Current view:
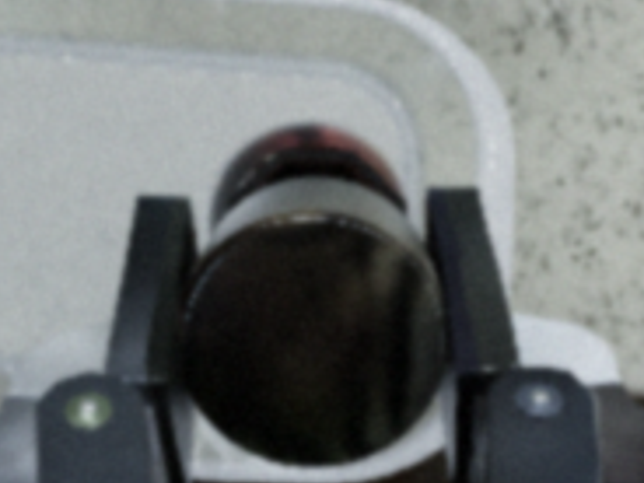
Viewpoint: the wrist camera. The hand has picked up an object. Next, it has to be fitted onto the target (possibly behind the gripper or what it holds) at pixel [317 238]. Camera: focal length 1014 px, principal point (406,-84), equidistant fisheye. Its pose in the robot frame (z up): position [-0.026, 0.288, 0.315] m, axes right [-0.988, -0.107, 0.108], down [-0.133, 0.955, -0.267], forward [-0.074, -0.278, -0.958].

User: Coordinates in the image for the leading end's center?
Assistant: (315,291)

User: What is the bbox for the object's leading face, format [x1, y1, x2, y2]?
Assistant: [199, 177, 432, 399]

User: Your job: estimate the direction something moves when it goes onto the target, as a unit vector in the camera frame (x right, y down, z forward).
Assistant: [-0.11, 0.27, 0.96]

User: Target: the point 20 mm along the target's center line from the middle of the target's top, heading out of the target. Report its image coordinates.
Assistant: (320,245)

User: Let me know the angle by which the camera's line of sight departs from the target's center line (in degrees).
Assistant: 3

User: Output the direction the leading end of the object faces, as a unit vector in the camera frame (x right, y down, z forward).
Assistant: [-0.07, 0.09, 0.99]

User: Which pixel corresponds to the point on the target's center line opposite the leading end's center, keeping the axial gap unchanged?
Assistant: (318,240)

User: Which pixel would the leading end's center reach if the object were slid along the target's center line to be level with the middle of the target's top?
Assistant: (314,287)

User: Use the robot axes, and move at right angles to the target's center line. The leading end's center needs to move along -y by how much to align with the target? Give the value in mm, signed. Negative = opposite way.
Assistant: 7.6

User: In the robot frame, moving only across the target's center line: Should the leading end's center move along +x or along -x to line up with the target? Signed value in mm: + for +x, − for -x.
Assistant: 0.5

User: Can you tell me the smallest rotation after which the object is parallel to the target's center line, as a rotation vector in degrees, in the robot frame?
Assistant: [10, -1, 0]

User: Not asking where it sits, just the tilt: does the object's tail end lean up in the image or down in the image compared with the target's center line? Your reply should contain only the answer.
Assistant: Down

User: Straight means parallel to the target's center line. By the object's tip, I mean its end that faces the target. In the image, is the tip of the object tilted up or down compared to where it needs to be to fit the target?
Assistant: up

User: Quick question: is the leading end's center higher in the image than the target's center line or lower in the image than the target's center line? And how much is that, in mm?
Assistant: 7.6 mm lower

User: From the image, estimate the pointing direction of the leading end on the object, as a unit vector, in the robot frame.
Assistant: [-0.01, -0.18, -0.98]

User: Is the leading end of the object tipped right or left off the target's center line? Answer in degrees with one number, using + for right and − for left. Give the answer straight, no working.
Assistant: 2
